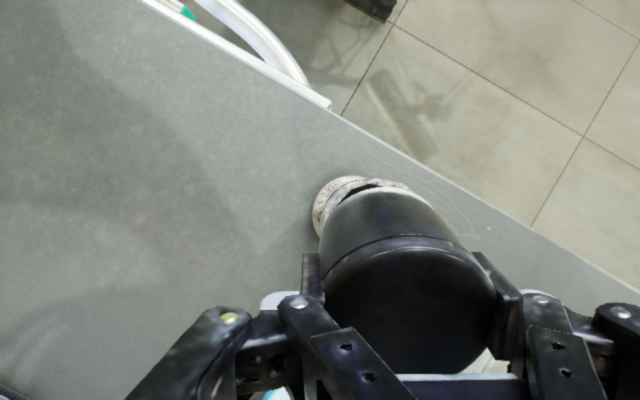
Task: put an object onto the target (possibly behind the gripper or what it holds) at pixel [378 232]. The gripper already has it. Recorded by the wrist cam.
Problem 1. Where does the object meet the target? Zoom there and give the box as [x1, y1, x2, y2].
[240, 140, 470, 370]
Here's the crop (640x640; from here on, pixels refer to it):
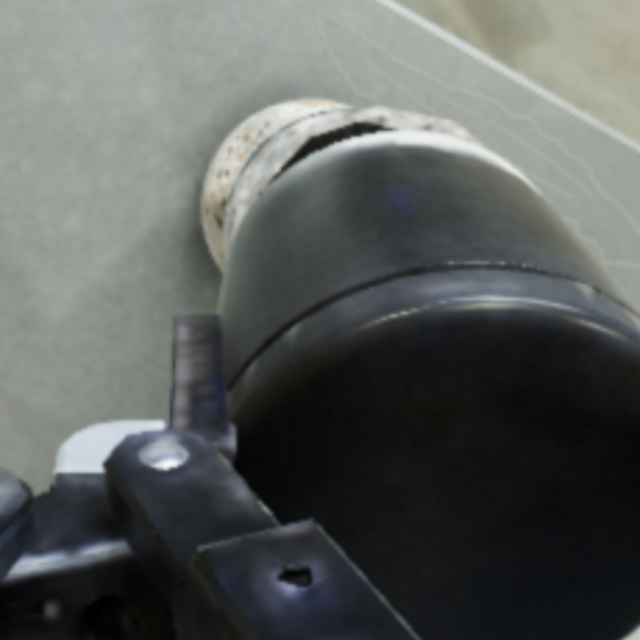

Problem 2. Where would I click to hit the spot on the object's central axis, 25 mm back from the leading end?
(418, 381)

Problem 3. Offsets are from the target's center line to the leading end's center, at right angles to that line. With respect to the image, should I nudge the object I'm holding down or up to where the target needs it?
up

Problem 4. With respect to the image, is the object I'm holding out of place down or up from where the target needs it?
down

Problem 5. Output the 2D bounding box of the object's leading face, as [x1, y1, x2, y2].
[223, 127, 559, 413]

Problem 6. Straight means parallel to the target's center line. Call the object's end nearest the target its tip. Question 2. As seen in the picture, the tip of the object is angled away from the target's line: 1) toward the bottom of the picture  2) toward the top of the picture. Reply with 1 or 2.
2

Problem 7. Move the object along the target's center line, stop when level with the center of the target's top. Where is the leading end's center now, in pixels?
(376, 268)

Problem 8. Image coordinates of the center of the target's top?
(386, 257)

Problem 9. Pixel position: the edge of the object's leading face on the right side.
(558, 278)

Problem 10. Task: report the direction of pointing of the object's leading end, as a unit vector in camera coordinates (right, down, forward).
[-0.02, -0.45, 0.89]

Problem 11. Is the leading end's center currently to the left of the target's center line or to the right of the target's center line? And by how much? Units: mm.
1.6 mm left

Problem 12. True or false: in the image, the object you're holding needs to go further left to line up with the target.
False

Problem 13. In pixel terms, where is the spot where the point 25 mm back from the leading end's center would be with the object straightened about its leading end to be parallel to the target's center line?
(419, 302)
